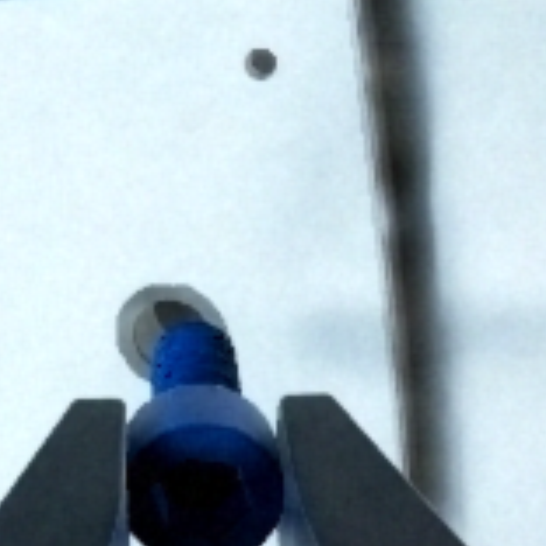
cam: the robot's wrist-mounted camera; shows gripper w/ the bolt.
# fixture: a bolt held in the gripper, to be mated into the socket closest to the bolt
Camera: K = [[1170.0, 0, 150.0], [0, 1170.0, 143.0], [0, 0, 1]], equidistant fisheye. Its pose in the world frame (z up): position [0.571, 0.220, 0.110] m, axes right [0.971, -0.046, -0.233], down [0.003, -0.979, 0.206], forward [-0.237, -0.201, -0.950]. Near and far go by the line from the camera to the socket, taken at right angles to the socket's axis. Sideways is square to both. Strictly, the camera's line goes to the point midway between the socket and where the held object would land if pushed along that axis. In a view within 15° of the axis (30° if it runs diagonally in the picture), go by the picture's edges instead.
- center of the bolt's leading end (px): (194, 358)
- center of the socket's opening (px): (171, 337)
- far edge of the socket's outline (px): (154, 368)
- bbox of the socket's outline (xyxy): [132, 300, 211, 374]
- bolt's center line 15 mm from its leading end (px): (198, 423)
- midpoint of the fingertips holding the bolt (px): (184, 445)
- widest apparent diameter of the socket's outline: 80 px
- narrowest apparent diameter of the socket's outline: 71 px
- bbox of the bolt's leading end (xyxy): [152, 319, 235, 395]
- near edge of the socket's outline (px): (189, 305)
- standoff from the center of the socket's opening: 13.7 mm
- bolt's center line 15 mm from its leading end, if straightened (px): (159, 423)
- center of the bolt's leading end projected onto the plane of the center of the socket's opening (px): (219, 310)
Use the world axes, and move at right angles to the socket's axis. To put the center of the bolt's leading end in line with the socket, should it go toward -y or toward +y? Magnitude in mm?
3.3 mm -y
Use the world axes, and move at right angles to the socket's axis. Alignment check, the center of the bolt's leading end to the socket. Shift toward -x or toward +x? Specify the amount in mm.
5.4 mm -x
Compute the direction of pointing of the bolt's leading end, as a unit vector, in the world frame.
[-0.22, 0.00, -0.98]
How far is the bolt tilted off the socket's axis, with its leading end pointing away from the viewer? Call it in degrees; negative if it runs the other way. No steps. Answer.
6
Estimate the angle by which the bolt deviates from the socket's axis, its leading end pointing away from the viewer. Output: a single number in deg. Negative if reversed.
6
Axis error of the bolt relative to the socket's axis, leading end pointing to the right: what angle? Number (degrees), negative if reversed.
-11
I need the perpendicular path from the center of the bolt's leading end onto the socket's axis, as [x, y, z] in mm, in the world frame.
[-5.4, -3.3, 0.0]
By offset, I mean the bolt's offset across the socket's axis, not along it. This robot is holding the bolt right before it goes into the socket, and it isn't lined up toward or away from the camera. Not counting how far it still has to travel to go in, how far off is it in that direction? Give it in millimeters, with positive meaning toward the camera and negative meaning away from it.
+5.5 mm
